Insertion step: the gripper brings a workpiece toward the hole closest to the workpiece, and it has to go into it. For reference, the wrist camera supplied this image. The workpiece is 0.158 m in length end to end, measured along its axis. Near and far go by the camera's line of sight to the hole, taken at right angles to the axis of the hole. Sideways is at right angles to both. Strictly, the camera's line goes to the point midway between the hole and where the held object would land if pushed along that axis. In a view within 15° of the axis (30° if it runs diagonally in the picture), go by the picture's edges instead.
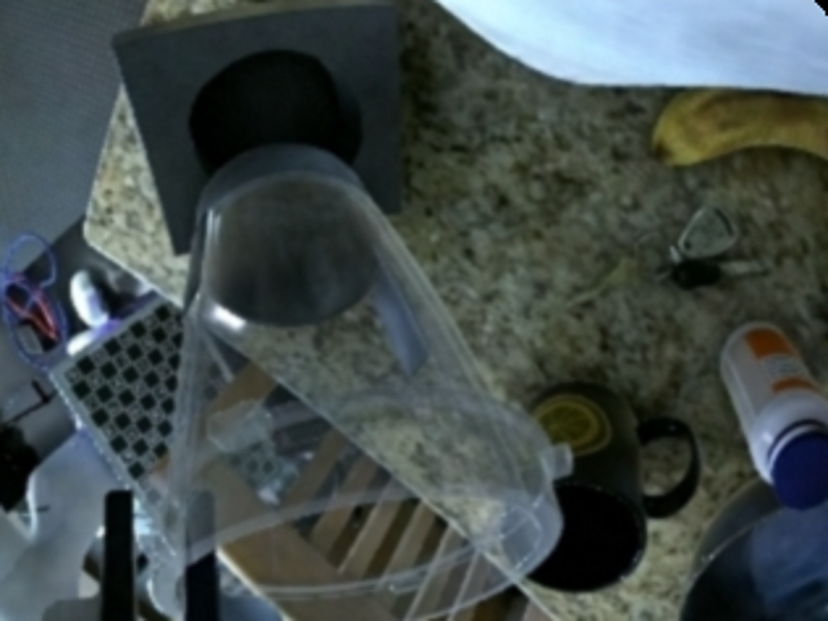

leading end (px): [283, 218]
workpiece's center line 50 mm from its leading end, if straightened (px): [315, 283]
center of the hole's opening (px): [279, 130]
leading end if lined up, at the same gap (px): [296, 153]
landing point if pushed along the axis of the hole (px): [268, 189]
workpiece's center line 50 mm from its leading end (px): [301, 290]
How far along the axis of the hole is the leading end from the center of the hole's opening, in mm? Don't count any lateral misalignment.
Hard to tell at this size: about 26 to 52 mm. A closer look would help.
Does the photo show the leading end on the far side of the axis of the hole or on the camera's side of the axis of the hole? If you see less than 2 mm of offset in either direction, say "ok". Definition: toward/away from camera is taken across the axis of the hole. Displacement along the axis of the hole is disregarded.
far side
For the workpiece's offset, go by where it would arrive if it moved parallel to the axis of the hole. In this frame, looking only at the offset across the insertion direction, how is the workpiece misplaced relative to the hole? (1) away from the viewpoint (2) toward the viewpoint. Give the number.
1
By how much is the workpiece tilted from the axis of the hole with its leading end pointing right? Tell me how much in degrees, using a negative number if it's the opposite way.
6
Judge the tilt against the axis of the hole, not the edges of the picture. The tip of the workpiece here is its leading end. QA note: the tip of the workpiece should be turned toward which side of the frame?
Left
